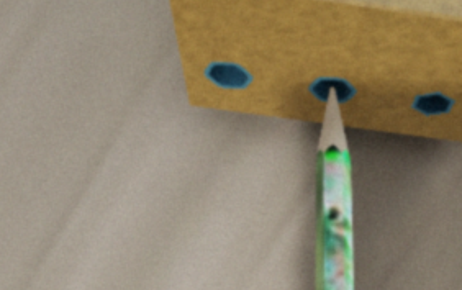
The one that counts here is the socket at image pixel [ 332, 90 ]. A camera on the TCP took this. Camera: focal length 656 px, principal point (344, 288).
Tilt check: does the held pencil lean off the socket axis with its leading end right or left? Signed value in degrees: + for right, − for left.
-5
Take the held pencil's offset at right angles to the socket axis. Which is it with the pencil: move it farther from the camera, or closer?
Move it farther from the camera, 9.3 mm.
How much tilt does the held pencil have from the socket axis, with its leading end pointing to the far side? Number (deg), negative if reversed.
9
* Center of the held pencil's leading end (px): (332, 88)
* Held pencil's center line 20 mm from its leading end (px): (333, 161)
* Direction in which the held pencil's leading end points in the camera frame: [-0.02, -0.92, 0.40]
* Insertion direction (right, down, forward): [0.08, -0.96, 0.26]
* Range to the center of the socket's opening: 16.8 cm
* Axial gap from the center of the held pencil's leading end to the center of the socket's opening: 5.3 mm
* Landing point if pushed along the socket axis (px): (334, 68)
